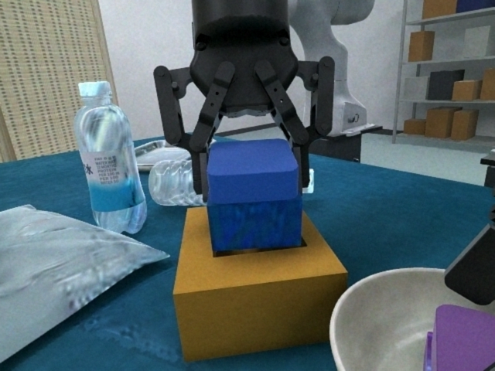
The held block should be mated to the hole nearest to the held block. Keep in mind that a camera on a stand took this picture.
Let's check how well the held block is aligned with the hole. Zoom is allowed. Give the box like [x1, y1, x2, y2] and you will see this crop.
[170, 150, 350, 330]
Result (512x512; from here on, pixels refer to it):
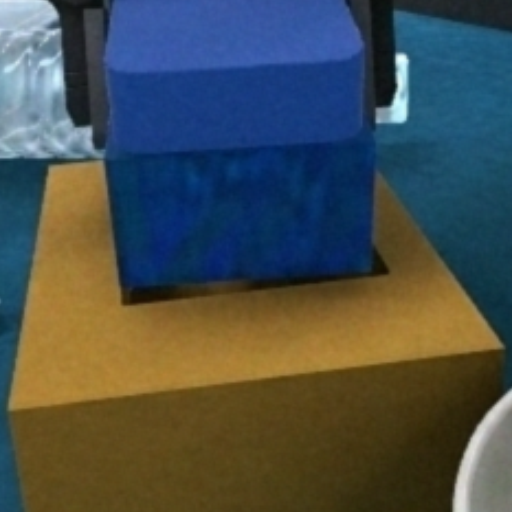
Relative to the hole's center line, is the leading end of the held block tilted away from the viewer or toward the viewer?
Away
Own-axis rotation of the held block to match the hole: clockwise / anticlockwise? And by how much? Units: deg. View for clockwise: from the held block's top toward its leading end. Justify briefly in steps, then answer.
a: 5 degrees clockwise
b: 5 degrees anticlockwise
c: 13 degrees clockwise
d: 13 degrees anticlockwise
Across its leading end, its midline runs from (125,213) to (350,198)
Matched to the hole, that would run from (125,218) to (348,193)
So it's rolled about 5° clockwise
Answer: b
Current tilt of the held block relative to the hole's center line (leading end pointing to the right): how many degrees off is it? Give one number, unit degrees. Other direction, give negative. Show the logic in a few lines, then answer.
Leading end at (238,206)
50 mm back along its center line: (230,42)
If it were straight, that would be at (226,31)
The difference has a component of 2.7 px to the right
At about 3.92 px/mm, that's 2.7 / 3.92 = 0.7 mm
Its top leans asin(0.7 / 50) = 1° that way, so its leading end points to the left
Answer: -1
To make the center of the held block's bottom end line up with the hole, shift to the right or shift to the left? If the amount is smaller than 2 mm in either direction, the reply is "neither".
neither
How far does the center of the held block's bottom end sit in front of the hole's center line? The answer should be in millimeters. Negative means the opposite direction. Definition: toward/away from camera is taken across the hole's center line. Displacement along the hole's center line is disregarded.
-1.0
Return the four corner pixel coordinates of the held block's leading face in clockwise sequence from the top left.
(130,153), (333,140), (372,271), (119,288)
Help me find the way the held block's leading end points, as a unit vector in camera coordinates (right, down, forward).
[0.05, 0.88, 0.48]
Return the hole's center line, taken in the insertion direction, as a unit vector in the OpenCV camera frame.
[0.07, 0.94, 0.32]
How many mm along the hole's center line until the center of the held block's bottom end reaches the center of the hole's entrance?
6.4 mm
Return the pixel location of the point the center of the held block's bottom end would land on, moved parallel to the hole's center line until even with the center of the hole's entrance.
(239,226)
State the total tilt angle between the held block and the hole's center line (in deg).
10 degrees
